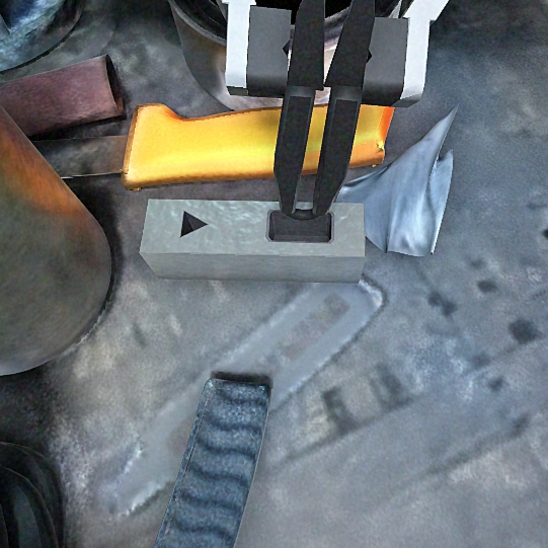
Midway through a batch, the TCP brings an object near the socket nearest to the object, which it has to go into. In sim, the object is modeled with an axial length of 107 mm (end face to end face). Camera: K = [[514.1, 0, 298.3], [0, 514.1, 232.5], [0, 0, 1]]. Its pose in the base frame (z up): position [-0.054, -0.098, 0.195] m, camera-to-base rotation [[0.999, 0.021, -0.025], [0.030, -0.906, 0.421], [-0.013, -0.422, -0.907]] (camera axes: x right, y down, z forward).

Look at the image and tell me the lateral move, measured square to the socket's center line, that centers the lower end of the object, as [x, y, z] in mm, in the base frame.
[-0.5, -2.2, 0.0]
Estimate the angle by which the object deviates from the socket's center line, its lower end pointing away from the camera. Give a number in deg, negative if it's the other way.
0
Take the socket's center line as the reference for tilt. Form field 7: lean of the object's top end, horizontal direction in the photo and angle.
Right, 5°
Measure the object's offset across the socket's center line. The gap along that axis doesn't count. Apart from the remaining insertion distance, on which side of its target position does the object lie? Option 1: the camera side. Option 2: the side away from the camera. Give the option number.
2
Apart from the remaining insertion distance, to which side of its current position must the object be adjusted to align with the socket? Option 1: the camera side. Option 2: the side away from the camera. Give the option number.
1
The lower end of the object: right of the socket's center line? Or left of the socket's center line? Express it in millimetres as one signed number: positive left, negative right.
-0.6
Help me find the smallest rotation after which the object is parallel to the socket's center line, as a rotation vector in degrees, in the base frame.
[0, -5, 0]
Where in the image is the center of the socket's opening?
(300, 226)
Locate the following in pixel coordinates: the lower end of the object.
(301, 217)
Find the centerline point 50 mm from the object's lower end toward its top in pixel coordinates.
(315, 134)
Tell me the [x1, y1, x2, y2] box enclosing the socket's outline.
[268, 210, 331, 242]
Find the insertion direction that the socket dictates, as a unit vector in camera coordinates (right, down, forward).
[0.01, 0.42, 0.91]
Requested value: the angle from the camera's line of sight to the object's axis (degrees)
27°
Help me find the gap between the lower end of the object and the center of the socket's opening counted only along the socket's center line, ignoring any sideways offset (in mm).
2.9 mm
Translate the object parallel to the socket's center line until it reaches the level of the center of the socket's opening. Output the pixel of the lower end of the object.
(301, 220)
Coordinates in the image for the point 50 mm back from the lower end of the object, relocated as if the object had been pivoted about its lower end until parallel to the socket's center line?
(300, 134)
